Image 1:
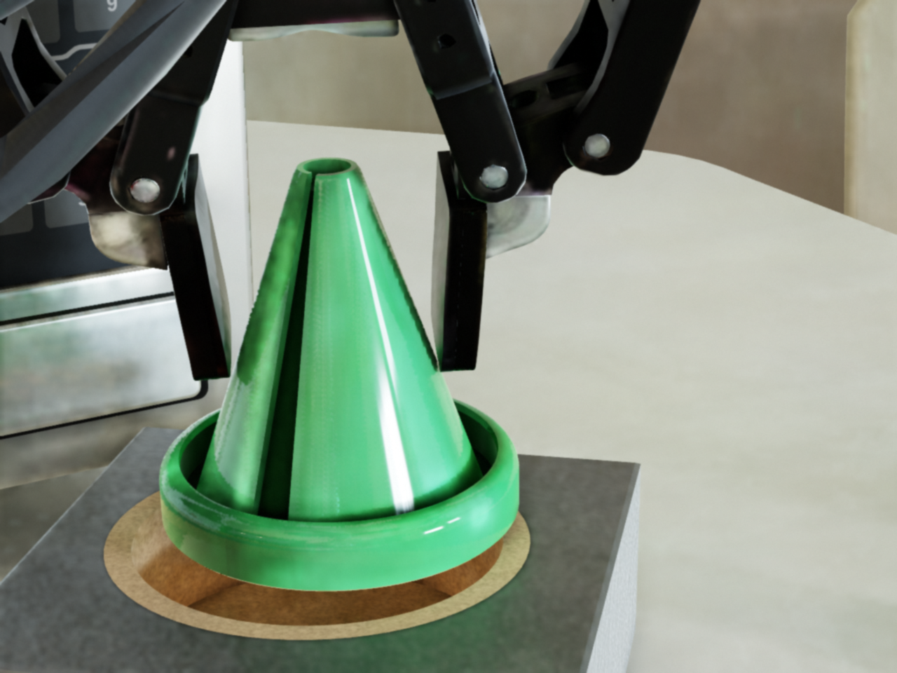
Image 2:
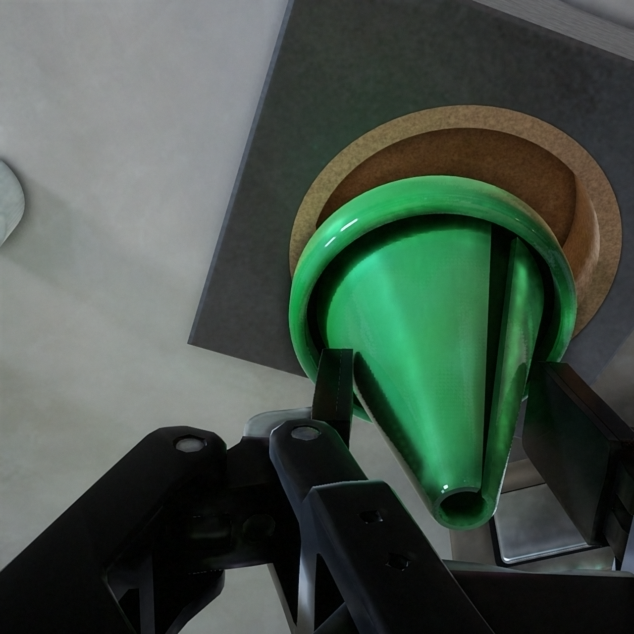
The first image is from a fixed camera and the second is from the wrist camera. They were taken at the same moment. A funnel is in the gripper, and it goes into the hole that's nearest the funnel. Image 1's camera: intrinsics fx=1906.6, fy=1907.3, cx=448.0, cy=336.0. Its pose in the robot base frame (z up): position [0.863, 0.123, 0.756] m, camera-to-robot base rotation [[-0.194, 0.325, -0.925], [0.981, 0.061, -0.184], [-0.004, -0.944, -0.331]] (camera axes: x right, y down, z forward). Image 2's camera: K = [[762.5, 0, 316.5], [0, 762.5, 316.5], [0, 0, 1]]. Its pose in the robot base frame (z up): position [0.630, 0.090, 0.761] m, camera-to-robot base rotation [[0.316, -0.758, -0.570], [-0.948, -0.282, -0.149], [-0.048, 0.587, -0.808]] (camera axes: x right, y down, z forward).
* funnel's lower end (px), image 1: [341, 503]
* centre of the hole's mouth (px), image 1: [318, 538]
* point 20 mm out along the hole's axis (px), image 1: [315, 441]
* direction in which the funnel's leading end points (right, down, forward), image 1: [0.02, 0.93, 0.38]
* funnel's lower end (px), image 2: [427, 303]
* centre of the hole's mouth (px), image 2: [452, 263]
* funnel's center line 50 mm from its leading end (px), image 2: [450, 437]
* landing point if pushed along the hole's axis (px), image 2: [427, 298]
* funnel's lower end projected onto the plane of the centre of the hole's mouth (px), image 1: [341, 513]

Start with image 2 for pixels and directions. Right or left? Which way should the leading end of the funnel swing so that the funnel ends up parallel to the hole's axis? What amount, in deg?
right, 2 deg

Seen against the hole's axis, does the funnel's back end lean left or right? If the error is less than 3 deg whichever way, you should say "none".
none

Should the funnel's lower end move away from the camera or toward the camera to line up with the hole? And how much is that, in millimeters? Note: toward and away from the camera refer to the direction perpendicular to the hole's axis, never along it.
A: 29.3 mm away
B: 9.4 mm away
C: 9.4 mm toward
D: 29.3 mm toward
C

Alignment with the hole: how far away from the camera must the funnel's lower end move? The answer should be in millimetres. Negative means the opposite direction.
-9.4

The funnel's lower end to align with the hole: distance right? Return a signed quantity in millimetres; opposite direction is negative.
7.4

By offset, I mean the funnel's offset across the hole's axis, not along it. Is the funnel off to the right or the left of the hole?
It's off to the left.

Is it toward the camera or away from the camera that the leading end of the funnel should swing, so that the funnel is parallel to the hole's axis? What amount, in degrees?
toward, 2 deg

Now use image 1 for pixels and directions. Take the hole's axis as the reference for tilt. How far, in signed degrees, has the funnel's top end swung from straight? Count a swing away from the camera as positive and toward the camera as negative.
-3°

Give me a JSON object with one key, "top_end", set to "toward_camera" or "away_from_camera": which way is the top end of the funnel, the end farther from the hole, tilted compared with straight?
{"top_end": "toward_camera"}

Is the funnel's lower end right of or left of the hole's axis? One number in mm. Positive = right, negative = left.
4.6

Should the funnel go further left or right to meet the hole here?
left
